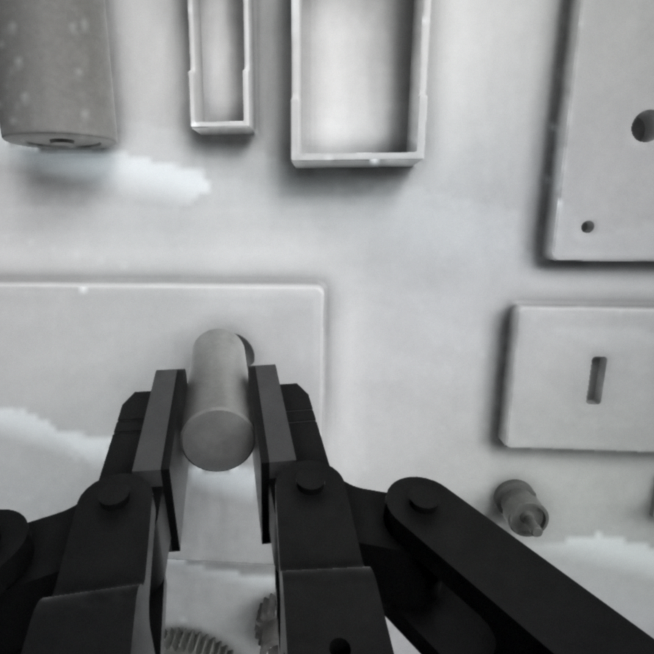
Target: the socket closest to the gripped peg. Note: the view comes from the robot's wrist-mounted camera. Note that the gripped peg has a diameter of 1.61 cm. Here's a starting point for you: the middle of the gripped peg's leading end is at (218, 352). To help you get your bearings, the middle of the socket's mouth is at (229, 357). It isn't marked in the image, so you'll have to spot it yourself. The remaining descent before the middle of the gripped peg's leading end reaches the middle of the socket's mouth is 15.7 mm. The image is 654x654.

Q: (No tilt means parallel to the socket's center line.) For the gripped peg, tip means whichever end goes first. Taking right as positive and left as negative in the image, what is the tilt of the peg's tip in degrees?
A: -12°

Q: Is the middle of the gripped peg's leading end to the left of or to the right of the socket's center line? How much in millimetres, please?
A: 0 mm

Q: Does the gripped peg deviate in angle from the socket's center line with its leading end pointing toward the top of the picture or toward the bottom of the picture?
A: up

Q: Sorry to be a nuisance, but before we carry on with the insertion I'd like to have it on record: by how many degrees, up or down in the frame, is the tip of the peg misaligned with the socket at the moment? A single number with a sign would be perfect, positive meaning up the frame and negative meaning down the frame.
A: +7°

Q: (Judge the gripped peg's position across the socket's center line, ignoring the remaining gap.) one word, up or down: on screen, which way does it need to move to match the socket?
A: down

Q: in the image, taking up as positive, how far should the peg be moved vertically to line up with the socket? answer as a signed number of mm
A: -6 mm

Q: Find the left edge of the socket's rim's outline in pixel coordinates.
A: (205, 356)

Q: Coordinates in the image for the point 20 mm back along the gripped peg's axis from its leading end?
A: (218, 381)

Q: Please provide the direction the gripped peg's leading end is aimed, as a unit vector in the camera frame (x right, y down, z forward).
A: [-0.13, -0.35, 0.93]

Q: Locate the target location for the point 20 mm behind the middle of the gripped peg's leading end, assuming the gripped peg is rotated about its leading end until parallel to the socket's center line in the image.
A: (202, 372)

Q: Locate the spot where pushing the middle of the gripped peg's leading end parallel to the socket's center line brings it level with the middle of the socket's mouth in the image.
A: (228, 340)
